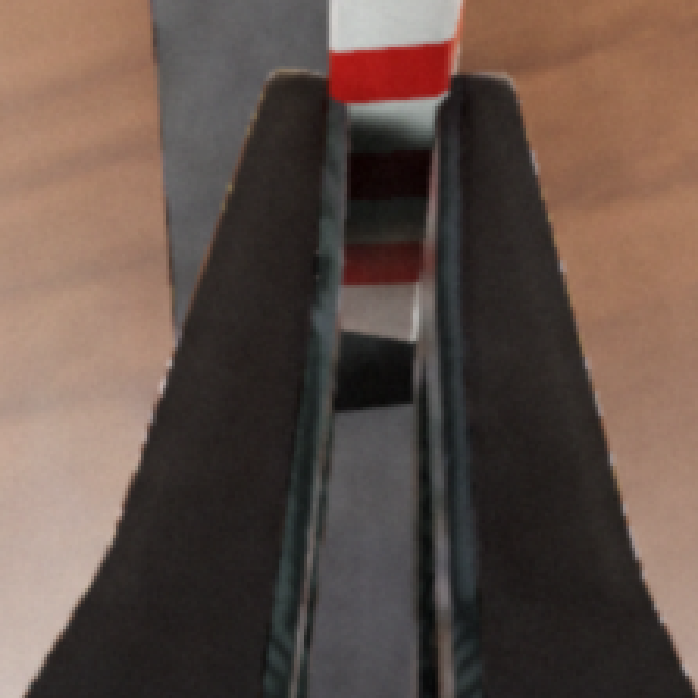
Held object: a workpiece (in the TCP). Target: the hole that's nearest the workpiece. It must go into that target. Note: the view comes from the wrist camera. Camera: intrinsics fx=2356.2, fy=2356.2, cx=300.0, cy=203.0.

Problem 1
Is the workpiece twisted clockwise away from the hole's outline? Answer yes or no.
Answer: Yes

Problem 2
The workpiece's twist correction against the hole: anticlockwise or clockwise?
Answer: The twist correction is anticlockwise.

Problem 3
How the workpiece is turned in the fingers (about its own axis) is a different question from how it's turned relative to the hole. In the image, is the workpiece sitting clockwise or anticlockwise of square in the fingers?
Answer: clockwise

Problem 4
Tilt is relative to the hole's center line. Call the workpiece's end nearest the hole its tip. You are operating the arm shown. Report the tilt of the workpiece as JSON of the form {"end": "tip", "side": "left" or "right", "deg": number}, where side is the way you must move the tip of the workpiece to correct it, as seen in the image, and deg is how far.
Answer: {"end": "tip", "side": "right", "deg": 5}

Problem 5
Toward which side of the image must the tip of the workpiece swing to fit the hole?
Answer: Right

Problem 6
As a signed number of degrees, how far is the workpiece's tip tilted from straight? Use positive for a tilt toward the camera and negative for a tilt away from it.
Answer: -6°

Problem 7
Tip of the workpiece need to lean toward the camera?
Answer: Yes

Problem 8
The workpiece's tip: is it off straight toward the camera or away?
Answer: Away, by 6°.

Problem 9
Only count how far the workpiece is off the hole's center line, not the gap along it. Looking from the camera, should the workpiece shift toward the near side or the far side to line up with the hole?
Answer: Far side

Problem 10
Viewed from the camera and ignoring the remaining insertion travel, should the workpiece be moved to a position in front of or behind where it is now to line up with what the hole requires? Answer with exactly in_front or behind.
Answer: behind

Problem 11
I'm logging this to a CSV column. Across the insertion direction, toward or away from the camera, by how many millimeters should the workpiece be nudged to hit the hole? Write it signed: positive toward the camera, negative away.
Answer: -9.7
